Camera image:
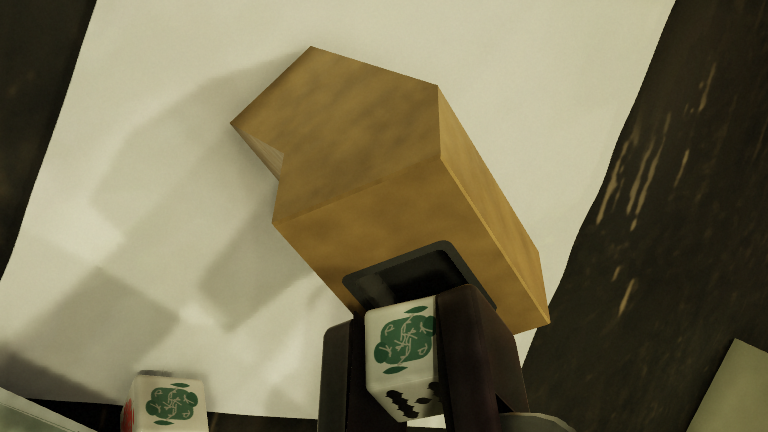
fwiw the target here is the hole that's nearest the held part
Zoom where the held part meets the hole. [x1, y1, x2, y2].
[270, 142, 560, 432]
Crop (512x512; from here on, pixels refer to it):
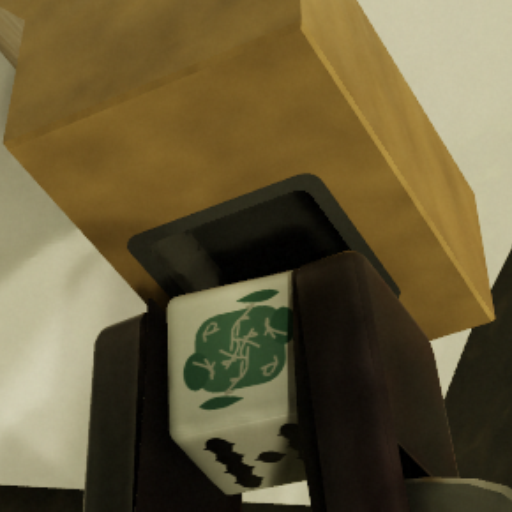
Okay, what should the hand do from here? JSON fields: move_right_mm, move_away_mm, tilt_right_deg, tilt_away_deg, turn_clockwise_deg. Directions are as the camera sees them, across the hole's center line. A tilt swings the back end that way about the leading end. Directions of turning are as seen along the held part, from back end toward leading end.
{"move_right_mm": 0.5, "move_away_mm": 2.1, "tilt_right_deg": -3, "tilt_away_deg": -9, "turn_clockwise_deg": -9}
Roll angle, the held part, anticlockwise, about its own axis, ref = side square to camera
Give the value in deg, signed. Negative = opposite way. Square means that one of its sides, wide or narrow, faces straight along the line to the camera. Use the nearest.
16
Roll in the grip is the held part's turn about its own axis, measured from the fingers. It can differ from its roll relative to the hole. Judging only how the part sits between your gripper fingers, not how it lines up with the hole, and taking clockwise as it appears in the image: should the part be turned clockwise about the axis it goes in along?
No
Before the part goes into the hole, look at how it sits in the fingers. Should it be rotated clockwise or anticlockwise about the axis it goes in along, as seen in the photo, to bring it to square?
It should be rotated anticlockwise.
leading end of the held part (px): (261, 314)
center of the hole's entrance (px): (265, 270)
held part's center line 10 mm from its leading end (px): (267, 400)
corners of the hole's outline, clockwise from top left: (144, 245), (305, 186), (383, 294), (229, 344)
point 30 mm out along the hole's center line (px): (268, 509)
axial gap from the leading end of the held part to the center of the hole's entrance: 8.0 mm
